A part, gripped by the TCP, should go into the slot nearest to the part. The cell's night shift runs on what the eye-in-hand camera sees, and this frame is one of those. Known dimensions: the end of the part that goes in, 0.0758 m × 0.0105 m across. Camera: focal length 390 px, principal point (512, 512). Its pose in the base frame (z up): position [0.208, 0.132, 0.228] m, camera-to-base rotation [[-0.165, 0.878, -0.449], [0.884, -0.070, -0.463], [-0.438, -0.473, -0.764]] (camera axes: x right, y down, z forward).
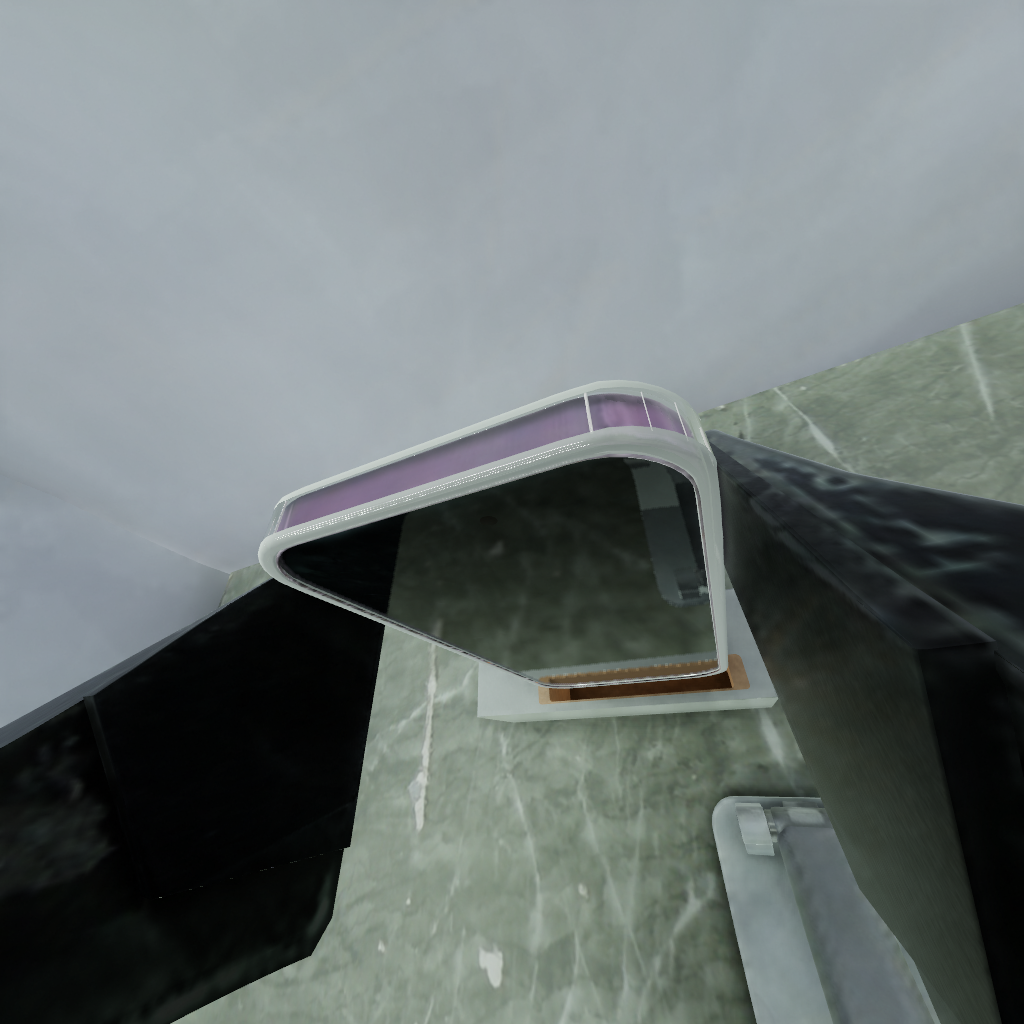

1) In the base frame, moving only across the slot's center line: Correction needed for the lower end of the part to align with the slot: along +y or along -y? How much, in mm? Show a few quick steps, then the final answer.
Move right ≈ 0.3 mm, along [-0.18, 0.98, 0.00]
Move toward the bottom of the picture ≈ 3.8 mm, along [0.98, 0.18, 0.00]
y: 0.3 × 0.98 + 3.8 × 0.18 = 1.0 mm
Answer: +y, 1.0 mm
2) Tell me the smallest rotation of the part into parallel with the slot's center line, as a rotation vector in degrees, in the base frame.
[0, 1, 0]
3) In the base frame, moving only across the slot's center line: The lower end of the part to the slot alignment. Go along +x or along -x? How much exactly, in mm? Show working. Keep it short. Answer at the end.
Move right ≈ 0.3 mm, along [-0.18, 0.98, 0.00]
Move toward the bottom of the picture ≈ 3.8 mm, along [0.98, 0.18, 0.00]
x: 0.3 × -0.18 + 3.8 × 0.98 = 3.7 mm
Answer: +x, 3.7 mm
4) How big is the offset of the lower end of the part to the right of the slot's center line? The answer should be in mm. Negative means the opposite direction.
-0.3
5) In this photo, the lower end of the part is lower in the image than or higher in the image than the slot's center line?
Higher
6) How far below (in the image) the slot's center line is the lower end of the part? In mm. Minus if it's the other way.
-3.8
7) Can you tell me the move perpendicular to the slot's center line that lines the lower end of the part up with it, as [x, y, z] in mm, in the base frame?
[3.7, 1.0, 0.0]
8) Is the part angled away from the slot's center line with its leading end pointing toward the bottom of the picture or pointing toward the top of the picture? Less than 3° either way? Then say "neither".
neither
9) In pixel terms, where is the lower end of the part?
(629, 670)
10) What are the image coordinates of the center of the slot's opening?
(632, 680)
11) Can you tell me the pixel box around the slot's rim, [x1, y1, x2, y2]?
[548, 657, 734, 701]
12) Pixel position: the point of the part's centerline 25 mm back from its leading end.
(616, 659)
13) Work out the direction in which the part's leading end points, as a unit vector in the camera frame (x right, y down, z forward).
[0.43, 0.49, 0.76]
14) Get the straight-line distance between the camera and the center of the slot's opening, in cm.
19.0 cm
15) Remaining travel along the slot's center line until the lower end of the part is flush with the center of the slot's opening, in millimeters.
Unclear when looking along the axis: roughly 0 to 9 mm. A side view would settle it.
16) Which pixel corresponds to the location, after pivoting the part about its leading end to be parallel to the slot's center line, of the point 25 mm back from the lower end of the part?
(615, 660)
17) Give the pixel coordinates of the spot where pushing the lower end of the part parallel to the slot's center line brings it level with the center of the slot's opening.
(629, 671)
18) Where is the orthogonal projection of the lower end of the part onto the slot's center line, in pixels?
(631, 680)
